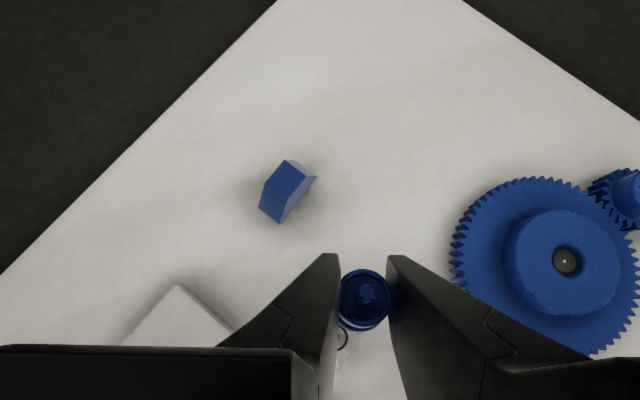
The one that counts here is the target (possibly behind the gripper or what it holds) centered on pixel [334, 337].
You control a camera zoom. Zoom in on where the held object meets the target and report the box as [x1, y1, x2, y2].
[280, 210, 440, 370]
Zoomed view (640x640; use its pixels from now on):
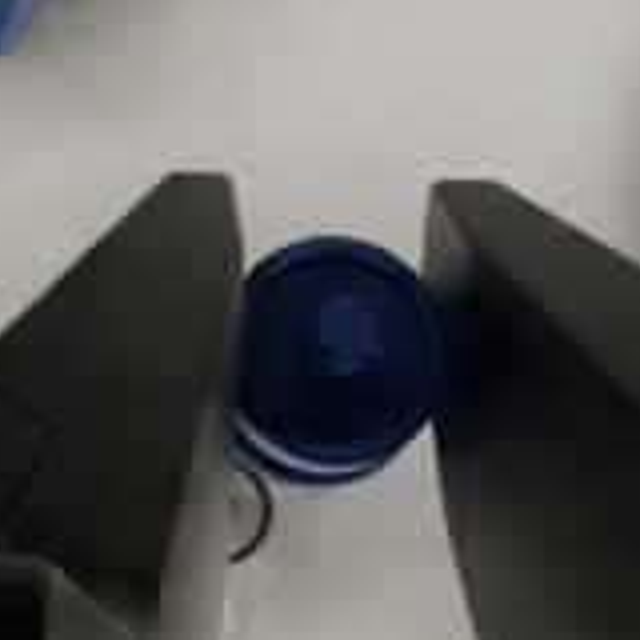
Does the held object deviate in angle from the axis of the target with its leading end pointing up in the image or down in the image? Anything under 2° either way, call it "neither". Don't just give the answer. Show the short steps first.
Leading end at (311, 378)
20 mm back along its center line: (347, 335)
If it were straight, that would be at (352, 373)
The difference has a component of 37.5 px up in the image
At about 18.61 px/mm, that's 37.5 / 18.61 = 2.0 mm
Its rear end leans asin(2.0 / 20) = 6° that way, so its leading end points down in the image
Final answer: down
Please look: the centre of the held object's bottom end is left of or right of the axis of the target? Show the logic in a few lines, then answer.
Leading end at (311, 378), target at (217, 509)
Gap along the axis ≈ 20.3 mm
Pushed straight on, it lands at (281, 382)
Its miss has a component of 66.2 px right
Scale that way ≈ 13.01 px/mm
Offset = 66.2 / 13.01 = 5.1 mm
Final answer: right
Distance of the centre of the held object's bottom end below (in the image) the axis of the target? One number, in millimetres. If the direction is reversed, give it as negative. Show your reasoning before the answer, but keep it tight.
Leading end at (311, 378), target at (217, 509)
Gap along the axis ≈ 20.3 mm
Pushed straight on, it lands at (281, 382)
Its miss has a component of 127.4 px up in the image
Scale that way ≈ 13.53 px/mm
Offset = 127.4 / 13.53 = 9.4 mm
Final answer: -9.4
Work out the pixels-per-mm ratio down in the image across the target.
13.8
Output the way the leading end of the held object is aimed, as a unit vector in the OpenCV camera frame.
[-0.02, 0.34, 0.94]
